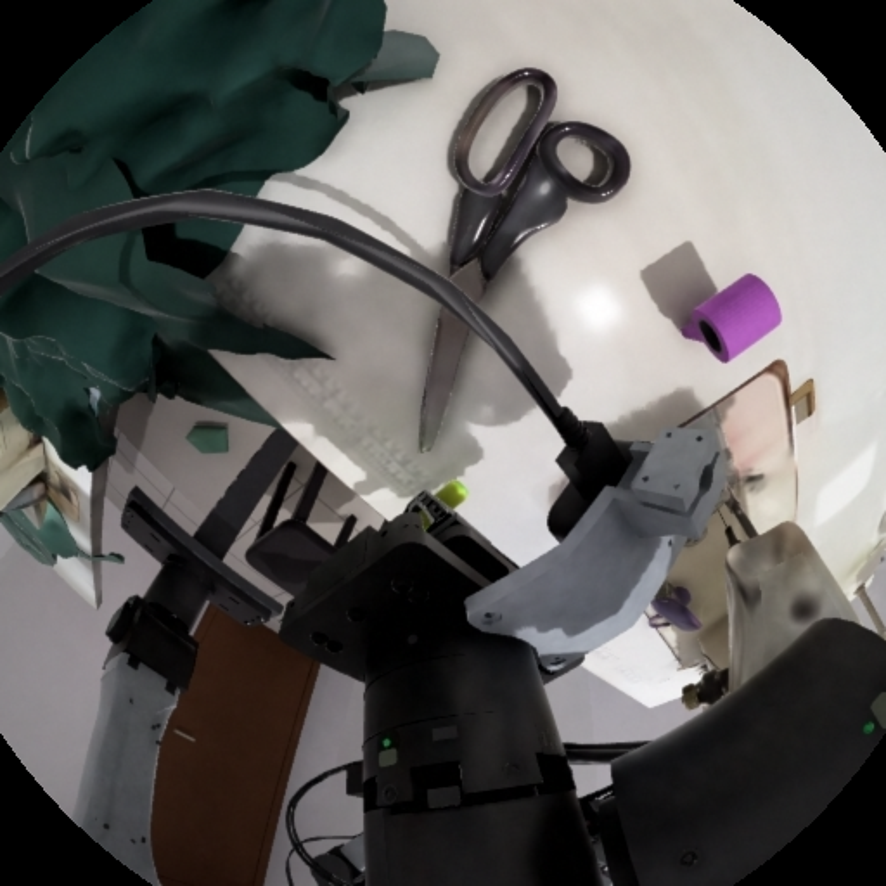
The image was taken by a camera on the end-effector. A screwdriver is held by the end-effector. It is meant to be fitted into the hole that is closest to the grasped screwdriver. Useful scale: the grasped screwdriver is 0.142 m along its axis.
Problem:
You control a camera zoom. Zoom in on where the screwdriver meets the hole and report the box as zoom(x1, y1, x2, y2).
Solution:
zoom(330, 210, 750, 630)
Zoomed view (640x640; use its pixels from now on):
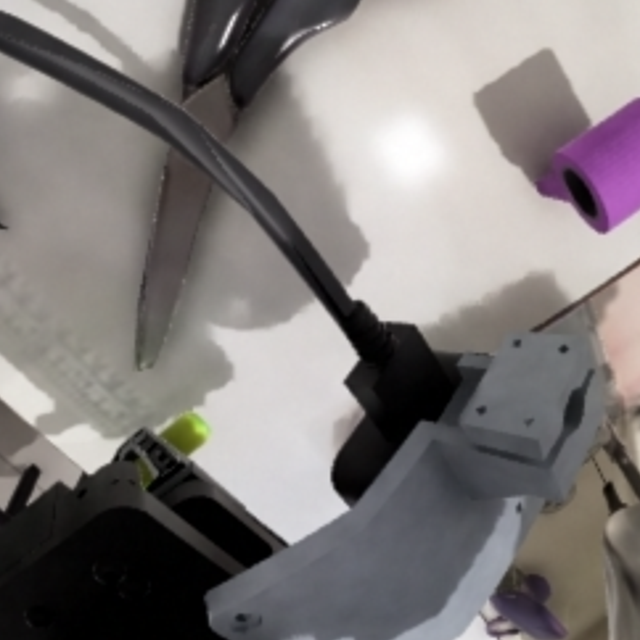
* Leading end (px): (204, 420)
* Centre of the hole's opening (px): (580, 193)

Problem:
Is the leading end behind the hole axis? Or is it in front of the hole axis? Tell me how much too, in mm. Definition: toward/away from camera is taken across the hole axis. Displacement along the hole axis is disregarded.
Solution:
Unclear from this view: somewhere between 1.0 mm behind and 12.0 mm behind. I'd look again from closer, or from another side.
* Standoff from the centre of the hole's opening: 141.4 mm

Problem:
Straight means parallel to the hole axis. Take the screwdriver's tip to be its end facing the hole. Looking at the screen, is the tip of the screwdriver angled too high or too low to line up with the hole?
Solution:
Too high

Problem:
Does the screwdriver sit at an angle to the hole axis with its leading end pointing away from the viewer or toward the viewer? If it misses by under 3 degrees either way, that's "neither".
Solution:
Away

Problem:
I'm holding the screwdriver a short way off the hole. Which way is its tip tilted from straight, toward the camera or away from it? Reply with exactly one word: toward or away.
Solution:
away
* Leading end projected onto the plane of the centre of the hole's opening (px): (572, 189)
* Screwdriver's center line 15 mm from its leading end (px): (171, 446)
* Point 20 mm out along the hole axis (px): (529, 227)
